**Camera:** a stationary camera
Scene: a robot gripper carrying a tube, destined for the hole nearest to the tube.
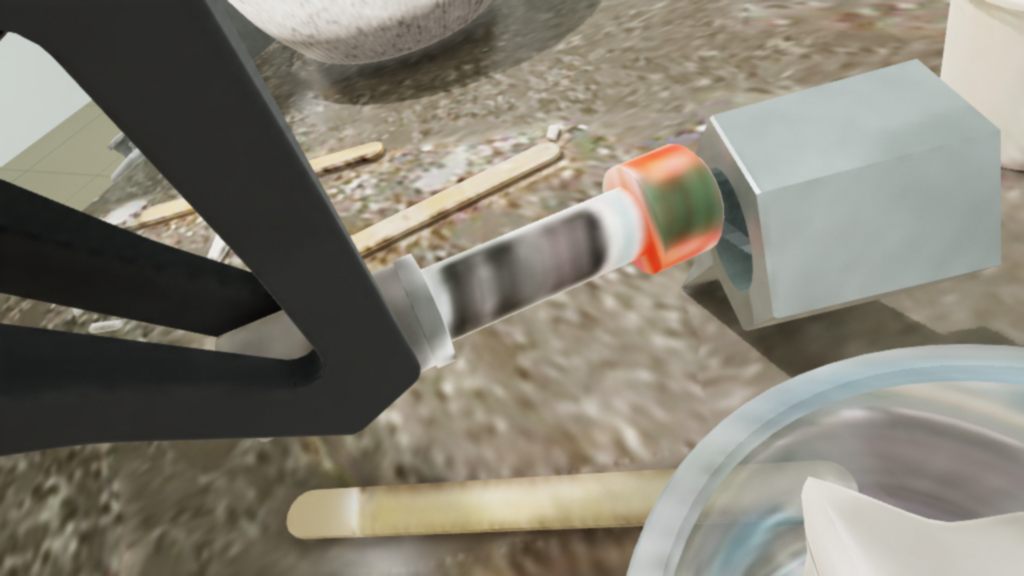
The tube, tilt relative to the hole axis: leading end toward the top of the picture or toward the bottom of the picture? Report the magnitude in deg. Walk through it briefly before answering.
Leading end at (692, 195)
50 mm back along its center line: (433, 306)
If it were straight, that would be at (426, 265)
The difference has a component of 41.7 px toward the bottom of the picture
At about 5.73 px/mm, that's 41.7 / 5.73 = 7.3 mm
Its back end leans asin(7.3 / 50) = 8° that way, so its leading end points toward the top of the picture
=> 8° up

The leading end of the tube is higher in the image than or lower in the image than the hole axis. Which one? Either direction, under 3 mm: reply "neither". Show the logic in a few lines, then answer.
Leading end at (692, 195), hole at (727, 230)
Gap along the axis ≈ 4.1 mm
Pushed straight in, it lands at (715, 189)
Its miss has a component of 42.9 px toward the top of the picture
Scale that way ≈ 5.64 px/mm
Offset = 42.9 / 5.64 = 7.6 mm
=> Higher

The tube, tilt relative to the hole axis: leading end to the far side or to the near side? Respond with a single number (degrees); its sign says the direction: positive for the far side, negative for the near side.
+17

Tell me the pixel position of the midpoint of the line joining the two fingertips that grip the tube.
(365, 359)

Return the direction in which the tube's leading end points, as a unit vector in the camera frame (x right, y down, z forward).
[0.90, -0.39, 0.19]

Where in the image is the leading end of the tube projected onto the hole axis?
(704, 236)

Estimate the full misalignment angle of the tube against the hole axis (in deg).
19
